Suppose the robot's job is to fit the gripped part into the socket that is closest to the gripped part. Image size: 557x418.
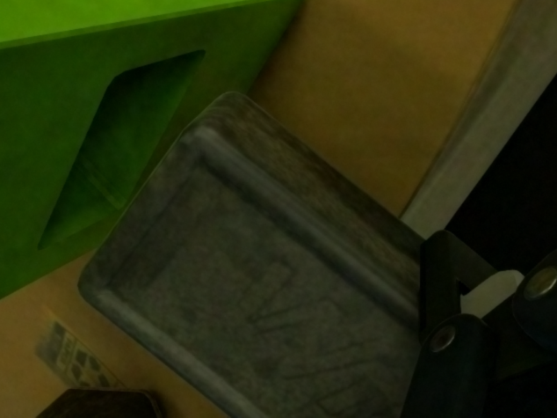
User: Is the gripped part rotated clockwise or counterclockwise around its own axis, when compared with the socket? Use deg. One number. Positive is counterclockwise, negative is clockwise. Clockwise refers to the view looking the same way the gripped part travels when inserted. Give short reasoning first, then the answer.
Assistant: Across its leading end, its midline runs from (94, 252) to (209, 100)
Matched to the socket, that would run from (103, 242) to (201, 107)
So it's rolled about 11° clockwise
Final answer: -11
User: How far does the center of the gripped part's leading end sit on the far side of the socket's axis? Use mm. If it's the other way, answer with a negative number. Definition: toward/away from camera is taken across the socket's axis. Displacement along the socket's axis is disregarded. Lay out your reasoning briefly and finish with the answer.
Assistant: Leading end at (147, 182), socket at (118, 153)
Gap along the axis ≈ 11.0 mm
Pushed straight in, it lands at (115, 148)
Its miss has a component of 5.9 px toward the camera
Scale that way ≈ 1.73 px/mm
Offset = 5.9 / 1.73 = 3.4 mm
Final answer: -3.4
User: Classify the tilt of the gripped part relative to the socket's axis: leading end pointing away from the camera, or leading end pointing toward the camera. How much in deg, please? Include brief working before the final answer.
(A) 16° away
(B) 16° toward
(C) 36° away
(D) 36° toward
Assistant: If it were straight, the gripped part would be seen about 71° from end-on
It's seen about 87° from end-on
Its back end leans 87 - 71 = 16° away from the camera, so its leading end points toward the camera
Final answer: B
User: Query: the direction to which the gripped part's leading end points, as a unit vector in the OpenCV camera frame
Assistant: [-0.78, -0.63, -0.02]
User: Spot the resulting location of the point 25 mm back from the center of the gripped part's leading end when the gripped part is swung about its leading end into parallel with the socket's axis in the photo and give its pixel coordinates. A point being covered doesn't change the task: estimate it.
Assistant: (227, 262)
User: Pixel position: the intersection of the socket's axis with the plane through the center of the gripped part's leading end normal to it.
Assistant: (150, 186)
